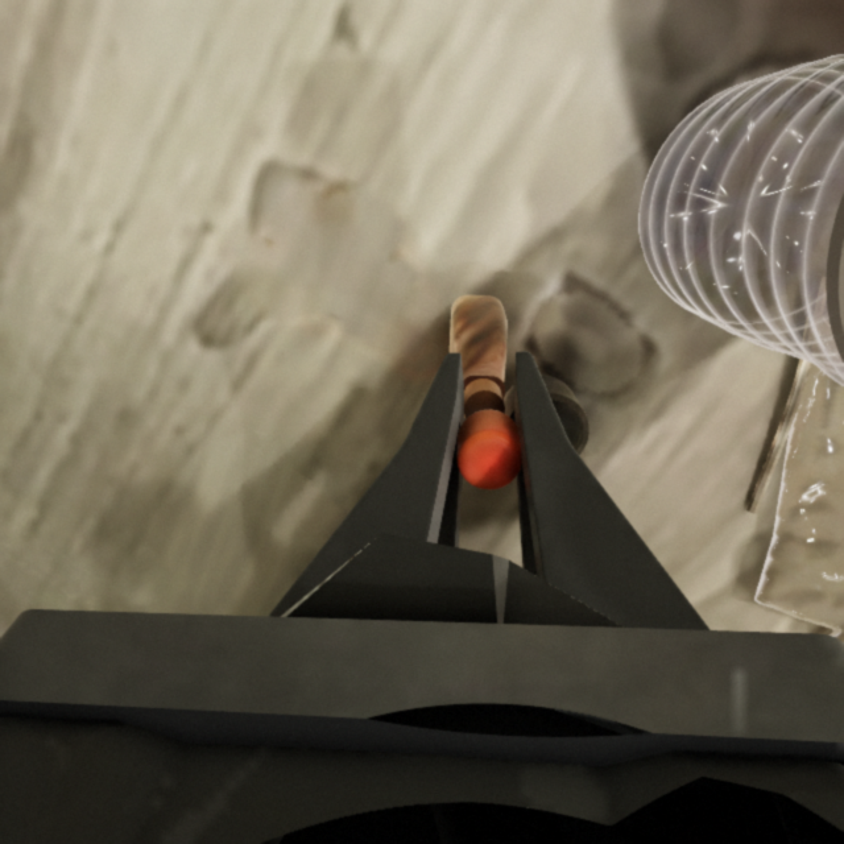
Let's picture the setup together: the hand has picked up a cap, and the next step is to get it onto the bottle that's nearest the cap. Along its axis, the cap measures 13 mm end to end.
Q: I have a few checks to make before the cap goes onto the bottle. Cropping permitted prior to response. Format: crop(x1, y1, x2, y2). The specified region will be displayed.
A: crop(410, 360, 550, 500)
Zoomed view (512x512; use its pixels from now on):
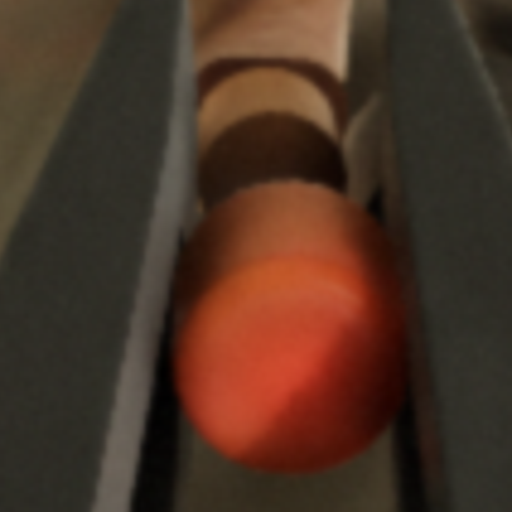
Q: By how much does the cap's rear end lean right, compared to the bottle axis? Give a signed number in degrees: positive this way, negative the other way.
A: -3
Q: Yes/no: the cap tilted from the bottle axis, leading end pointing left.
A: No
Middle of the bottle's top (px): [272, 182]
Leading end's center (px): [288, 283]
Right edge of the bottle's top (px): [347, 170]
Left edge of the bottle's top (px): [197, 195]
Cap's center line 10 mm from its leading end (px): [289, 350]
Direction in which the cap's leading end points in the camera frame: [0.09, -0.32, 0.94]
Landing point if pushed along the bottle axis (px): [271, 182]
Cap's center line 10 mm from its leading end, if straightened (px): [300, 355]
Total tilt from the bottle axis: 3°
